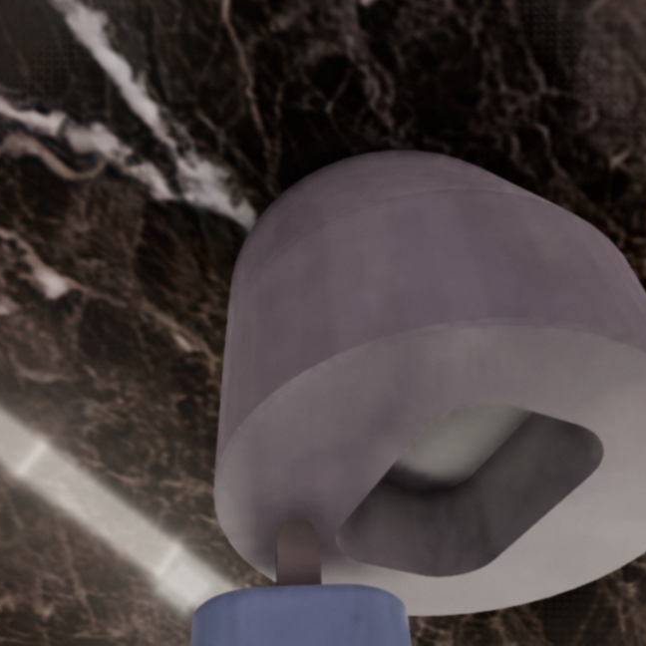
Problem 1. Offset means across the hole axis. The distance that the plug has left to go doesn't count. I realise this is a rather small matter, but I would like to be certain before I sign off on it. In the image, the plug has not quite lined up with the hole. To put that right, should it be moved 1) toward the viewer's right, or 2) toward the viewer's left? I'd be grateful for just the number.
1
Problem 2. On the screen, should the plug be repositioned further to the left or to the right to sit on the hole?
It should be repositioned further to the right.
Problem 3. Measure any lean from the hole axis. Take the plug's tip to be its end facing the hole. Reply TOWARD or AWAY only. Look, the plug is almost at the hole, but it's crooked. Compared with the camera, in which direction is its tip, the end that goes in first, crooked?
TOWARD
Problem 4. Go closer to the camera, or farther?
Closer.
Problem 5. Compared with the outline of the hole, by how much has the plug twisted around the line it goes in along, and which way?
Anticlockwise, 25°.
